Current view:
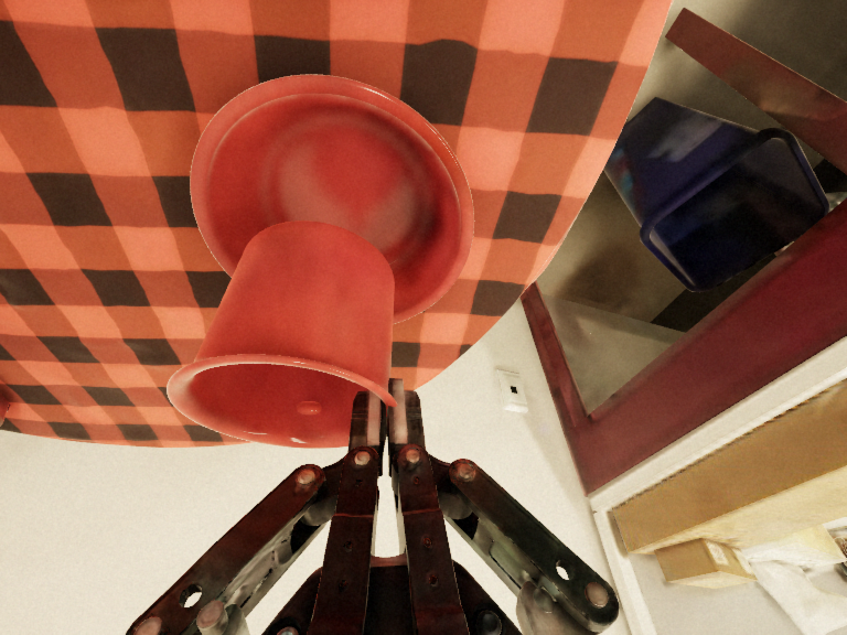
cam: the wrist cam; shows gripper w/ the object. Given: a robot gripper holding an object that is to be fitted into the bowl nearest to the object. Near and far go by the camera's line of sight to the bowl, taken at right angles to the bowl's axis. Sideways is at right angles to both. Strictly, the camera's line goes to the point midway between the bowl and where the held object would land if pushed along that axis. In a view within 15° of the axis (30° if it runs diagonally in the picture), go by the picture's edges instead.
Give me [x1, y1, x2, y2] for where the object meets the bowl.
[140, 20, 630, 510]
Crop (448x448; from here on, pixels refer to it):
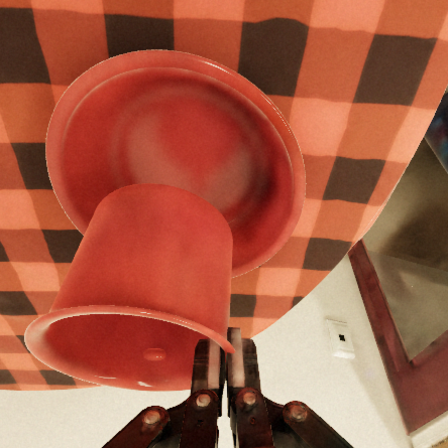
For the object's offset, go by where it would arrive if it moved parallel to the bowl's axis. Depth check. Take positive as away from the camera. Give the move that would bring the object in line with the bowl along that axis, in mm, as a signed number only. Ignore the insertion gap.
-9
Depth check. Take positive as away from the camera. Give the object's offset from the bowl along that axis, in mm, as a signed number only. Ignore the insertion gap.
+9
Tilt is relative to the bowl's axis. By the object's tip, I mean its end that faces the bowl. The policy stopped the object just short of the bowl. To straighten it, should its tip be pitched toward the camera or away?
Its tip should be pitched away from the camera.
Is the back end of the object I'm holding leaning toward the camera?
No.
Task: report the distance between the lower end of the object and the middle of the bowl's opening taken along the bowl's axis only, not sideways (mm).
31
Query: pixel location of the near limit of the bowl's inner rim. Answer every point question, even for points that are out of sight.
x=217, y=75
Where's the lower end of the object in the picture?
x=166, y=234
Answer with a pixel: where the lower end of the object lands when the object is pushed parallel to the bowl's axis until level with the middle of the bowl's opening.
x=174, y=206
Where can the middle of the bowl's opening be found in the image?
x=181, y=197
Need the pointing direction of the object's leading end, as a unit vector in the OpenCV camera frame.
[0.00, -0.80, 0.60]
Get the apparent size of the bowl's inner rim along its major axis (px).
251
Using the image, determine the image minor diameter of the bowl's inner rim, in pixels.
206
